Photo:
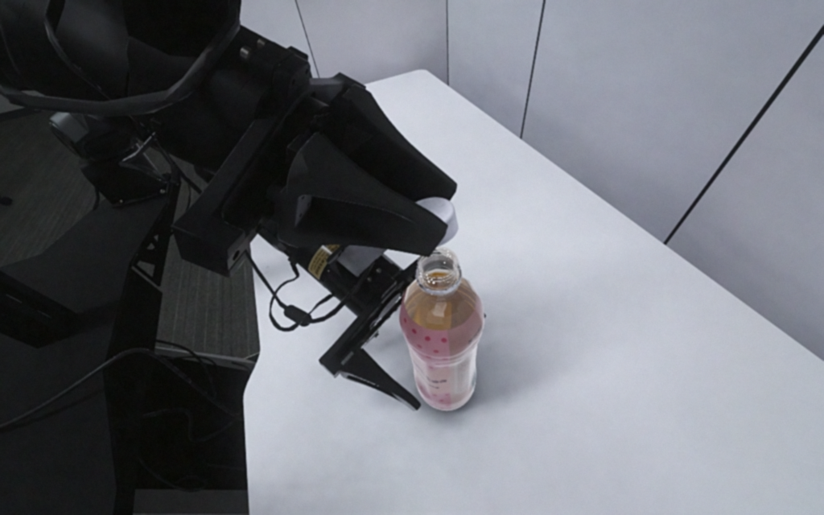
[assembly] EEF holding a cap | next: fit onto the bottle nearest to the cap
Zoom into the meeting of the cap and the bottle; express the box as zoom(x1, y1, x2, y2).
zoom(380, 190, 500, 310)
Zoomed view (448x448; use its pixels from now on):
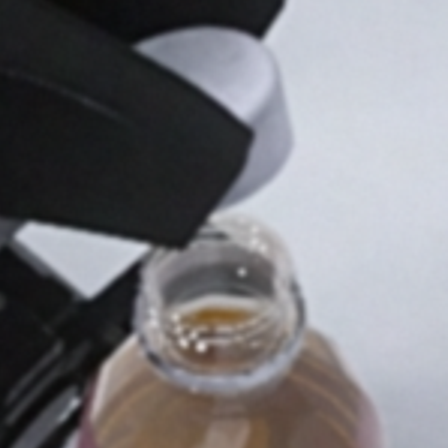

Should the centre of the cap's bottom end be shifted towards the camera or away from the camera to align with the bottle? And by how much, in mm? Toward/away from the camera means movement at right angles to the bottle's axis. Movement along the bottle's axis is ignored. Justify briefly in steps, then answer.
Bottom at (195, 152), bottle at (219, 267)
Gap along the axis ≈ 25.2 mm
Pushed straight on, it lands at (203, 259)
Its miss has a component of 8.2 px away from the camera
Scale that way ≈ 4.63 px/mm
Offset = 8.2 / 4.63 = 1.8 mm
Answer: 1.8 mm towards

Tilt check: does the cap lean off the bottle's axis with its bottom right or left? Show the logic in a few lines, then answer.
Bottom at (195, 152)
10 mm back along its center line: (179, 100)
If it were straight, that would be at (191, 103)
The difference has a component of 11.8 px left
At about 6.93 px/mm, that's 11.8 / 6.93 = 1.7 mm
Its top leans asin(1.7 / 10) = 10° that way, so its bottom points right
Answer: right

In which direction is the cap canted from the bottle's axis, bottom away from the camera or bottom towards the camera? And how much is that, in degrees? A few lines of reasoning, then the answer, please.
Bottom at (195, 152)
10 mm back along its center line: (179, 100)
If it were straight, that would be at (191, 103)
The difference has a component of 5.4 px away from the camera
At about 4.7 px/mm, that's 5.4 / 4.7 = 1.1 mm
Its top leans asin(1.1 / 10) = 6° that way, so its bottom points towards the camera
Answer: 6 degrees towards

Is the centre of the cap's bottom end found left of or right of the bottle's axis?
left
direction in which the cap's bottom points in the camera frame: [0.27, 0.71, 0.65]
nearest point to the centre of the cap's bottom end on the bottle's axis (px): (212, 159)
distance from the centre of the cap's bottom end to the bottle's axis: 3.1 mm
